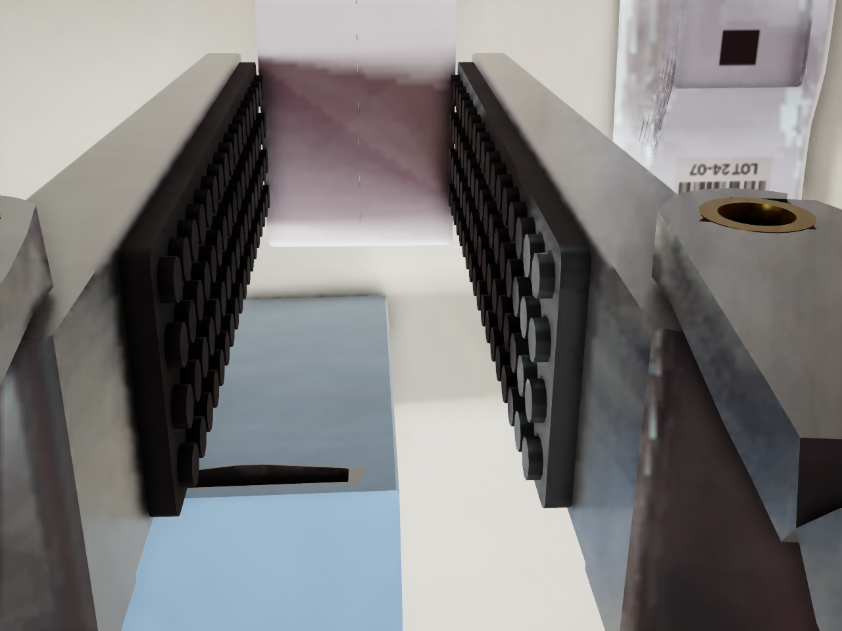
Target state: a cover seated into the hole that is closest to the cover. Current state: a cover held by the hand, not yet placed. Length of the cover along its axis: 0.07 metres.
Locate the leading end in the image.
(360, 244)

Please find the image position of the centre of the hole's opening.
(247, 475)

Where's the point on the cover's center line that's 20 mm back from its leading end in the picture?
(358, 97)

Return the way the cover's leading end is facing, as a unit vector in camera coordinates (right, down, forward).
[0.00, 0.95, 0.33]

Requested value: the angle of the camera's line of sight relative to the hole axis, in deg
63°

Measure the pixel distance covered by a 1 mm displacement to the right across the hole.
7.3

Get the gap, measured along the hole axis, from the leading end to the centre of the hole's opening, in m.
0.0301 m

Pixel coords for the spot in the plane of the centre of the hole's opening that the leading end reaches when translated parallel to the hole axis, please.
(367, 442)

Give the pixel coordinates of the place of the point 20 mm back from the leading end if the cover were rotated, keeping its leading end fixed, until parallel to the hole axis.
(355, 97)

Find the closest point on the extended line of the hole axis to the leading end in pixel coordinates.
(230, 265)

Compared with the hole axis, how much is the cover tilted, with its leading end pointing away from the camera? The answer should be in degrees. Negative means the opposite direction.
1

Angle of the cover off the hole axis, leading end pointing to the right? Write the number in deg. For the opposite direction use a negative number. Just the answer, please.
-1

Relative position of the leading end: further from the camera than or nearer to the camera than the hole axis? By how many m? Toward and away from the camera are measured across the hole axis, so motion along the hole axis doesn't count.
further, 0.0078 m

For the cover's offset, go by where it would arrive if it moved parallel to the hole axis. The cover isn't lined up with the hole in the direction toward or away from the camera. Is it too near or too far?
Too far
